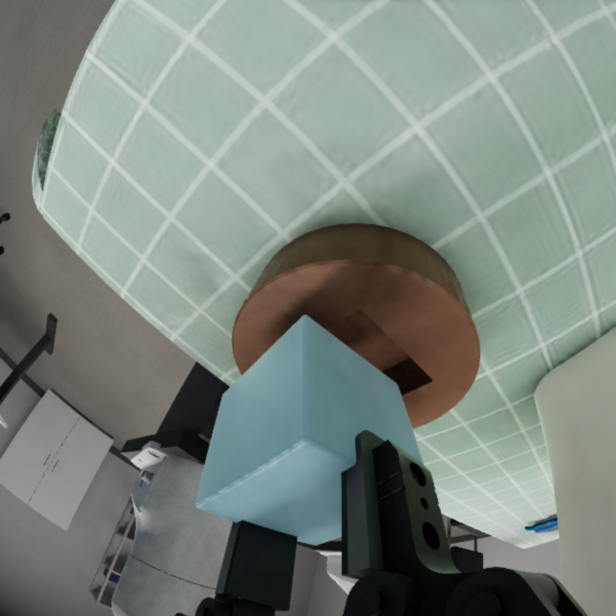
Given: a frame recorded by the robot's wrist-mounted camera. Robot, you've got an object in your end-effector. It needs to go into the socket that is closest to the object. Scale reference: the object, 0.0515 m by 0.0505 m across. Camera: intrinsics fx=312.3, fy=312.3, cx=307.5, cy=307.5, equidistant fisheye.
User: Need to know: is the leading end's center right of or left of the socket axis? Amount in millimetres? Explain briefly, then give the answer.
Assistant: Leading end at [309, 391], socket at [352, 374]
Gap along the axis ≈ 22.5 mm
Pushed straight in, it lands at [319, 351]
Its miss has a component of 37.1 px left
Scale that way ≈ 2.18 px/mm
Offset = 37.1 / 2.18 = 17.0 mm
=> Left, 17.0 mm

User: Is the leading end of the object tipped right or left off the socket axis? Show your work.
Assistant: Leading end at [309, 391]
50 mm back along its center line: [312, 506]
If it were straight, that would be at [278, 511]
The difference has a component of 32.9 px right
At about 3.34 px/mm, that's 32.9 / 3.34 = 9.9 mm
Its tail end leans asin(9.9 / 50) = 11° that way, so its leading end points left
=> Left

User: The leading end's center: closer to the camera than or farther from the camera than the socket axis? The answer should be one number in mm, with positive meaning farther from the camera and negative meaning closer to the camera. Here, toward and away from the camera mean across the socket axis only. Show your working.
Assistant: Leading end at [309, 391], socket at [352, 374]
Gap along the axis ≈ 22.5 mm
Pushed straight in, it lands at [319, 351]
Its miss has a component of 16.6 px closer to the camera
Scale that way ≈ 1.46 px/mm
Offset = 16.6 / 1.46 = 11.4 mm
=> -11.4

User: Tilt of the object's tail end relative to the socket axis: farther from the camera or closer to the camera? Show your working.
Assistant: If it were straight, the object would be seen about 54° from end-on
It's seen about 44° from end-on
Its tail end leans 54 - 44 = 10° closer to the camera, so its leading end points farther from the camera
=> Closer

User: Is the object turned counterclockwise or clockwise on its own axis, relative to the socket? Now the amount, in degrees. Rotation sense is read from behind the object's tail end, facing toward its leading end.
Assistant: Counterclockwise, 2 degrees
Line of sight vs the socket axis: 50 degrees
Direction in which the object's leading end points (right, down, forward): [-0.01, -0.48, 0.88]
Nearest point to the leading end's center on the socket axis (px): [347, 413]
